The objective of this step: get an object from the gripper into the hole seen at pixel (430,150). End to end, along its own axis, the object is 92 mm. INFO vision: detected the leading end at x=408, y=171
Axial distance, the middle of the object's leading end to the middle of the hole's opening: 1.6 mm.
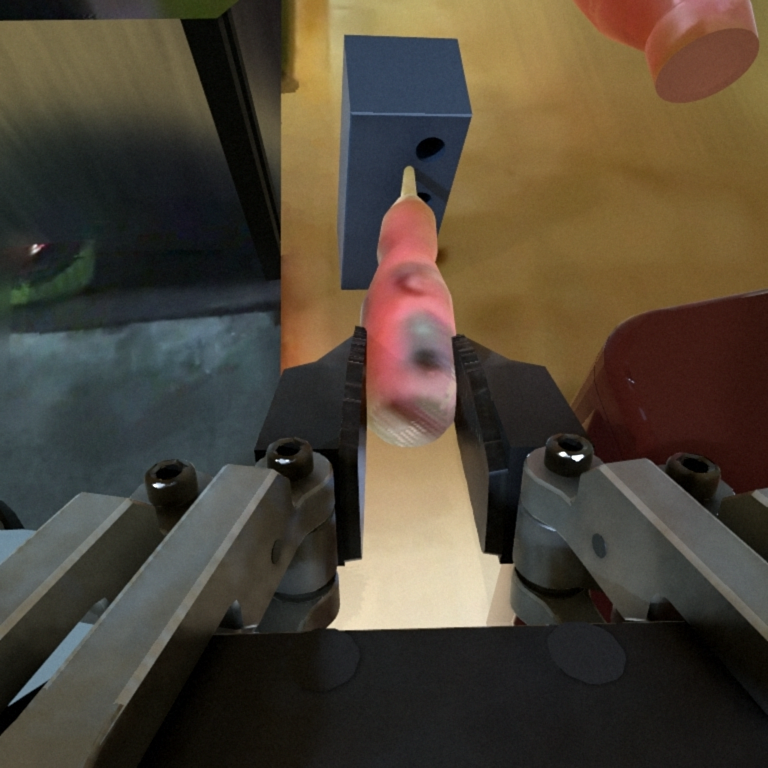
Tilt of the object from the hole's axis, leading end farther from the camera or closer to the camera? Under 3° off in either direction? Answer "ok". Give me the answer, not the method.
Farther
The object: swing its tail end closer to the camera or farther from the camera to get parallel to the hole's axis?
Farther
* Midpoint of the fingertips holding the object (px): x=406, y=345
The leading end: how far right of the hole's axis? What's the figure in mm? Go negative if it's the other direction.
-7.2
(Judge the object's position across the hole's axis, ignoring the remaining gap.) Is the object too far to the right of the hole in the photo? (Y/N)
N
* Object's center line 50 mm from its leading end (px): x=411, y=286
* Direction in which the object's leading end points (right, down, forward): [0.01, -0.79, 0.62]
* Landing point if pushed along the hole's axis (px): x=408, y=167
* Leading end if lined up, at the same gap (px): x=431, y=154
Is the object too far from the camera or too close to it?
Too far from the camera, by 5.1 mm.
